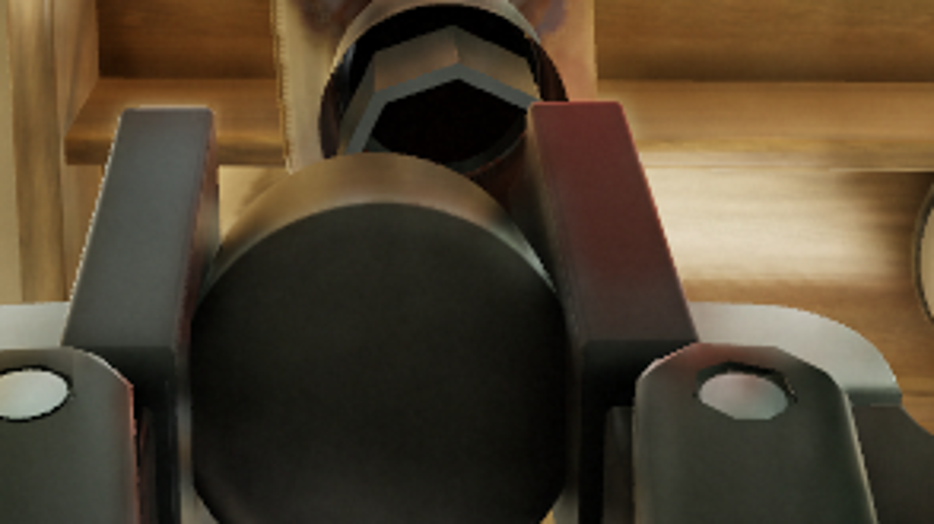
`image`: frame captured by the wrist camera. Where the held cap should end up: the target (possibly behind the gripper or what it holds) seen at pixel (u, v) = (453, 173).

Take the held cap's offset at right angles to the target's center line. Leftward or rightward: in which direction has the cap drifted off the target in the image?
Leftward
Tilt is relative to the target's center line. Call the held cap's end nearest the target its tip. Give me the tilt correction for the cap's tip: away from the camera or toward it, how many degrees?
Toward the camera, 6°
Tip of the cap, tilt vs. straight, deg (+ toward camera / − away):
-6°
